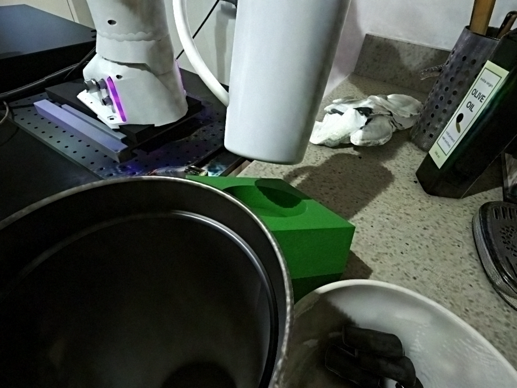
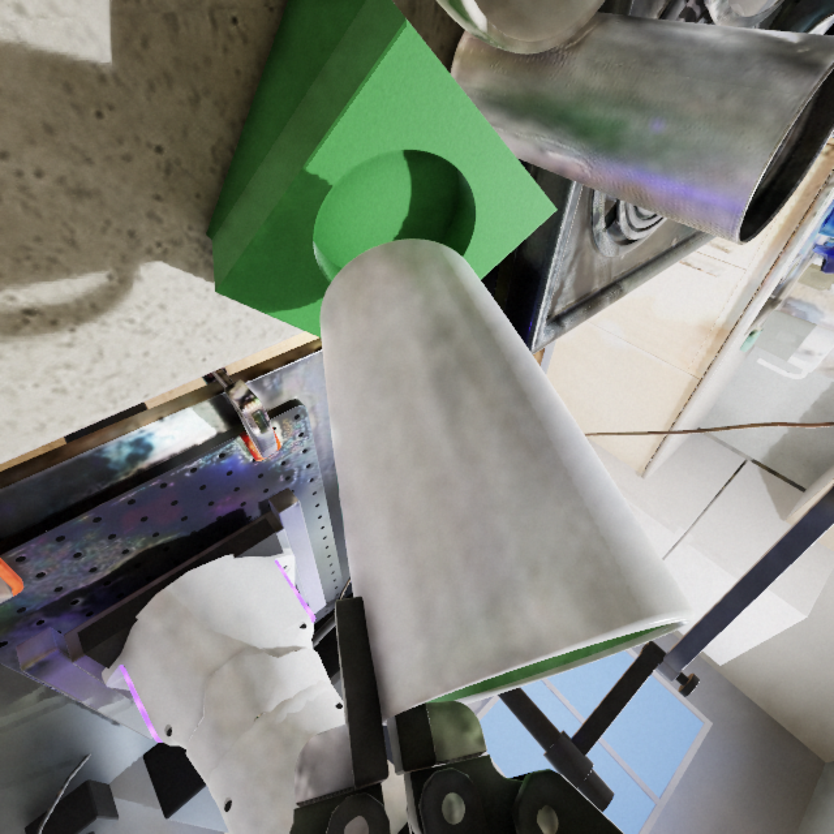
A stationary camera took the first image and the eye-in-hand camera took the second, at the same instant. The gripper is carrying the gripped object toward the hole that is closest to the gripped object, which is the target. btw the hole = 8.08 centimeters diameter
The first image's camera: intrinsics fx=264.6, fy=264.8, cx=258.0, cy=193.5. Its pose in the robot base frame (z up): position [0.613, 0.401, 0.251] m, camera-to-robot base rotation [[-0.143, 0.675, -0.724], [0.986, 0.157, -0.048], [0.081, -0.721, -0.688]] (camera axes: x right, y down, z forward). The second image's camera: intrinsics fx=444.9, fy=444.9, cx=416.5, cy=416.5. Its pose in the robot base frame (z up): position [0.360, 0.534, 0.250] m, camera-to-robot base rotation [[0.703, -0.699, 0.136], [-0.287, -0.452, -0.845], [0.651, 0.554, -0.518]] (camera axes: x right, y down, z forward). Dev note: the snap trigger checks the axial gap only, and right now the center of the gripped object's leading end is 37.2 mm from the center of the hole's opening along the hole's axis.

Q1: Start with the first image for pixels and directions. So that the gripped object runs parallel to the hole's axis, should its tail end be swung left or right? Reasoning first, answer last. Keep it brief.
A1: Leading end at [263, 154]
50 mm back along its center line: [274, 96]
If it were straight, that would be at [271, 96]
The difference has a component of 3.6 px right
At about 1.19 px/mm, that's 3.6 / 1.19 = 3.0 mm
Its tail end leans asin(3.0 / 50) = 3° that way, so its leading end points left
Answer: left

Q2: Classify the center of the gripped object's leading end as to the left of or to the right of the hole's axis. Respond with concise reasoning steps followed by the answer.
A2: Leading end at [263, 154], hole at [263, 198]
Gap along the axis ≈ 37.2 mm
Pushed straight in, it lands at [257, 194]
Its miss has a component of 6.6 px left
Scale that way ≈ 1.09 px/mm
Offset = 6.6 / 1.09 = 6.1 mm
Answer: left

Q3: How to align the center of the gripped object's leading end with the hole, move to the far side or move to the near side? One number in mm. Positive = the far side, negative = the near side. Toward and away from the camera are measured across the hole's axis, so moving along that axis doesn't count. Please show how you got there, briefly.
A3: The first image: leading end at [263, 154], hole at [263, 198]
The second image: leading end at [399, 309], hole at [397, 237]
Let g be the gap along the axis, d the offset away from the first image's camera, and s the offset to the right in the first image
s ≈ -6.0 mm
In the first image it looks 39.0 mm out along the axis: 0.95 g + 0.31 d = 39.0
In the second image it looks -11.7 mm across the axis (right is positive): -1.0 d - 0.03 s = -11.7
Solving: g = 37.2 mm, d = 11.9 mm
Answer: -11.9

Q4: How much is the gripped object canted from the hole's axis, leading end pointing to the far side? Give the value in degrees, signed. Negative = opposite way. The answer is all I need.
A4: 0
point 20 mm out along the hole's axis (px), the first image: [266, 177]
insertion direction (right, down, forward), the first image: [-0.14, 0.94, 0.30]
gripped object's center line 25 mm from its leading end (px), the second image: [413, 346]
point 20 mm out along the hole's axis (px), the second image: [408, 263]
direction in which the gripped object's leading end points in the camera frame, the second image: [-0.26, -0.78, 0.57]
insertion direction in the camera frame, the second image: [-0.28, -0.81, 0.52]
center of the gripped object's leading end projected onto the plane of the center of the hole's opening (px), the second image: [379, 258]

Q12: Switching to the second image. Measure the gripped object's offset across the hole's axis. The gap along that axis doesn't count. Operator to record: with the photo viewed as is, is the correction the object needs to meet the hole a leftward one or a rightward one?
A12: Rightward

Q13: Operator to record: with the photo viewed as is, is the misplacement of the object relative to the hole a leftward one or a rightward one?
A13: Leftward

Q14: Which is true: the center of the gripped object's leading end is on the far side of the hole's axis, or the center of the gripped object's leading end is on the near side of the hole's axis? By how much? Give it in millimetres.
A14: 6.9 mm to the far side

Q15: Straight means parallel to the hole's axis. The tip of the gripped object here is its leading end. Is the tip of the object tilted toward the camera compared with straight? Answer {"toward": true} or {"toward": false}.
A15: {"toward": false}
